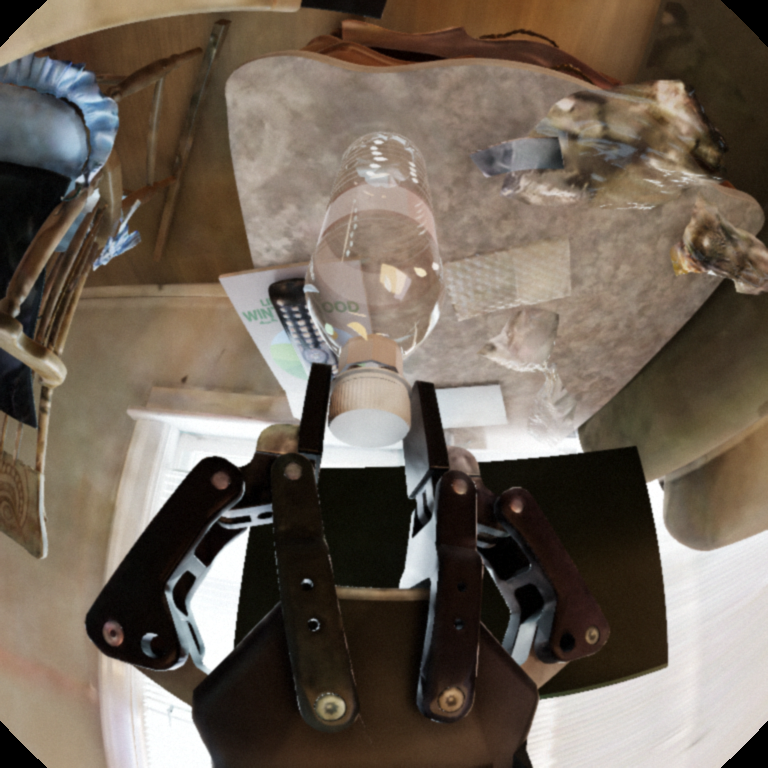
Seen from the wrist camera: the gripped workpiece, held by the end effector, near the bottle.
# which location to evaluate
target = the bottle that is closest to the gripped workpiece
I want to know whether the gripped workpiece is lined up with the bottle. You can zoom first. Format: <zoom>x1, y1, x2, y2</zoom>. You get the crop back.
<zoom>300, 330, 450, 480</zoom>
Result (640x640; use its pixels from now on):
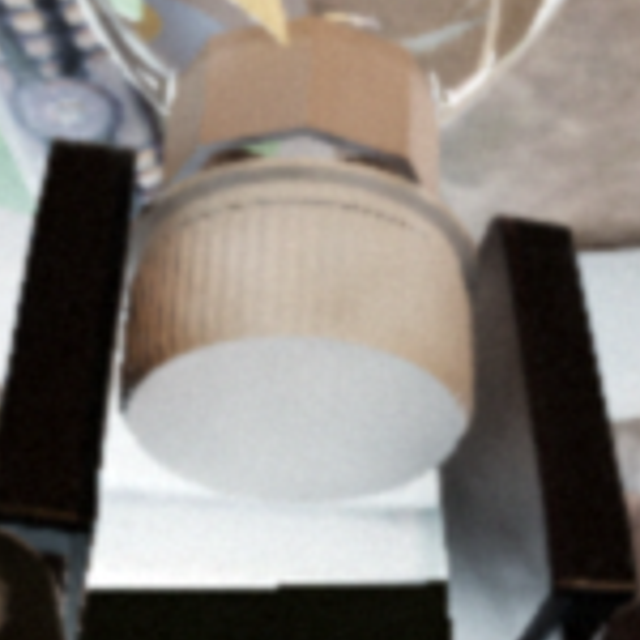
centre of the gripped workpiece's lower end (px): (299, 269)
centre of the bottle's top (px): (298, 207)
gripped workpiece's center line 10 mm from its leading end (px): (296, 368)
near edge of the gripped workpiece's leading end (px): (305, 153)
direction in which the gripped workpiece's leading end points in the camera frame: [0.00, -0.79, 0.61]
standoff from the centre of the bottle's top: 6.3 mm
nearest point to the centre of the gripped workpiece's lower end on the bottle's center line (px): (295, 269)
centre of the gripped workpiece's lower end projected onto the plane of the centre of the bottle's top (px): (302, 207)
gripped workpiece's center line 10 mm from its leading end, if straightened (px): (293, 374)
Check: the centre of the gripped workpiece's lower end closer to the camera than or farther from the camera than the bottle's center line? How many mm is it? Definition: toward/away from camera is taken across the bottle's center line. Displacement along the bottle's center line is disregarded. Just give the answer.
0.1 mm closer
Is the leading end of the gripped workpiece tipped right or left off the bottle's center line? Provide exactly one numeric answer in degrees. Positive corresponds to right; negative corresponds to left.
-1
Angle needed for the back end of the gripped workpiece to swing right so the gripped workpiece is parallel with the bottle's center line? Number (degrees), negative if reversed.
-1
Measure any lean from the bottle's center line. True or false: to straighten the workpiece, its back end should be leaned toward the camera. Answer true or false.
false
